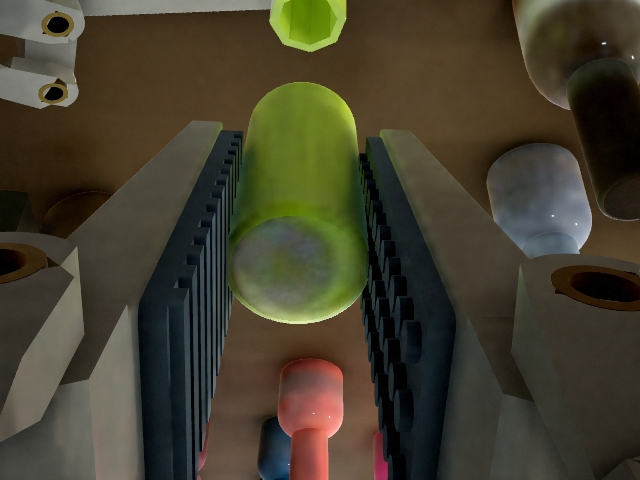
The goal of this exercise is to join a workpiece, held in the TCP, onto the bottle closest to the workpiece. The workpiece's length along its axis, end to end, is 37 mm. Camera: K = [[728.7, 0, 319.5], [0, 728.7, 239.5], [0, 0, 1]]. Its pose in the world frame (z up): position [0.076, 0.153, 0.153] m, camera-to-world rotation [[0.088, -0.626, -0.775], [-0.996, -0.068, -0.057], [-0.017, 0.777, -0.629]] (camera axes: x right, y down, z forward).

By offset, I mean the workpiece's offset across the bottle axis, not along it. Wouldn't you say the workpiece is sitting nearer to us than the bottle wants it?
No
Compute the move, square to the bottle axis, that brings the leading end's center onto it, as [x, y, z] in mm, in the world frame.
[6.1, 0.2, 0.0]
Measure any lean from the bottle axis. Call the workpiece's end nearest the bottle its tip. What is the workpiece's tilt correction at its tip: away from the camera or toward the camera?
The tip needs 16° toward the camera.
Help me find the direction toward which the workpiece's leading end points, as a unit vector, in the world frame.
[-0.28, -0.01, -0.96]
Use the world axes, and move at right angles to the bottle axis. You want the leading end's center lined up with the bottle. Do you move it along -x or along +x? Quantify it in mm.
+x, 6.1 mm
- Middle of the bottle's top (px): (307, 20)
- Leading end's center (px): (302, 130)
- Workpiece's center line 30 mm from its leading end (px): (297, 238)
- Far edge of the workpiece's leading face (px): (300, 176)
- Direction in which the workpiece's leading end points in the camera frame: [0.00, -0.57, 0.82]
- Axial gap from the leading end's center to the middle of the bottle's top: 20.5 mm
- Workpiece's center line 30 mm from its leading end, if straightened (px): (295, 286)
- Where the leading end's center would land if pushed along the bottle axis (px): (306, 50)
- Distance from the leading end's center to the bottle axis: 6.1 mm
